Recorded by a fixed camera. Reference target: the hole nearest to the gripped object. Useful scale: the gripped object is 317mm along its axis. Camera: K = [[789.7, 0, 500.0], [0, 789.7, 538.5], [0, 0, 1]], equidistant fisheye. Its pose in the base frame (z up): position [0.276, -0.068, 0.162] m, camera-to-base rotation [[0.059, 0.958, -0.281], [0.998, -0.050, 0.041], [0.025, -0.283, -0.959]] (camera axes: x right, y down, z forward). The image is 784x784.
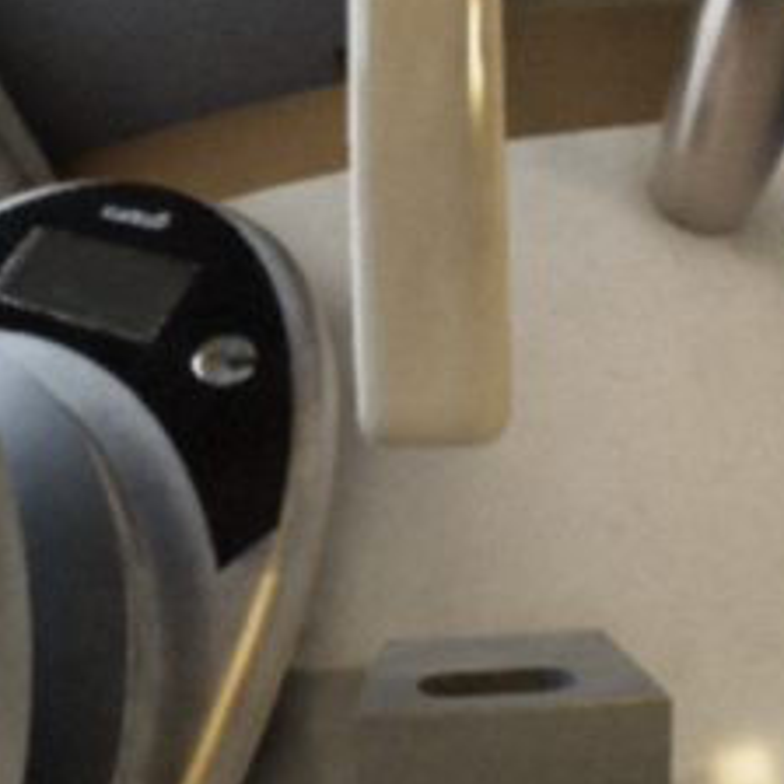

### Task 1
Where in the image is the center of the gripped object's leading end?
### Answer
(436, 448)
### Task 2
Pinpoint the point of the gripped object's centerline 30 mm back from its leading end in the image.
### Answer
(425, 148)
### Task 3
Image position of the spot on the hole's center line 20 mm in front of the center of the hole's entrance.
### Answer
(487, 485)
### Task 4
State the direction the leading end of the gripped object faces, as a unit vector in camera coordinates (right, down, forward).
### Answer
[0.03, 0.97, 0.25]
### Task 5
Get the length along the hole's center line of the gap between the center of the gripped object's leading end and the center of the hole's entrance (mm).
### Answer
23.9 mm
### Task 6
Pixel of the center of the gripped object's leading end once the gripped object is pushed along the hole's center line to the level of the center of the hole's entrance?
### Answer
(449, 684)
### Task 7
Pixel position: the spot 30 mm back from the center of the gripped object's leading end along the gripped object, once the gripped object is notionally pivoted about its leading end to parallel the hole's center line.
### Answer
(425, 164)
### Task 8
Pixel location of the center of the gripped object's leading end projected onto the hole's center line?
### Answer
(485, 446)
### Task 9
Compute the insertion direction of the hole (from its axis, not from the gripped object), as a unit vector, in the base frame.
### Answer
[0.94, 0.00, -0.35]
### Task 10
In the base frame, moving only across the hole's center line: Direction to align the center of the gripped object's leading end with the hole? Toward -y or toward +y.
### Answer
+y
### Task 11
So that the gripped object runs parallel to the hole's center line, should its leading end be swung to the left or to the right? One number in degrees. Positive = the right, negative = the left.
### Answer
0
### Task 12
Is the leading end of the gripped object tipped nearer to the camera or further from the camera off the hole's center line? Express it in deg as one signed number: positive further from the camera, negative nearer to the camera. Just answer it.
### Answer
+10
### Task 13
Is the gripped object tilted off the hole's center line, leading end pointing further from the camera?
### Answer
Yes
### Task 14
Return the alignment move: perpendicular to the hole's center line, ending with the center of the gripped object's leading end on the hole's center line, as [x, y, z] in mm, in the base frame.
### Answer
[-0.1, 4.9, -0.1]
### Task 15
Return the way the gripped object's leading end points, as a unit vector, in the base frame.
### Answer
[0.86, -0.01, -0.51]
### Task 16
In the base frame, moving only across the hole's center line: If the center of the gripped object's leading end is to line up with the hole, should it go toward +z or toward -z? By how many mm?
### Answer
-z, 0.1 mm
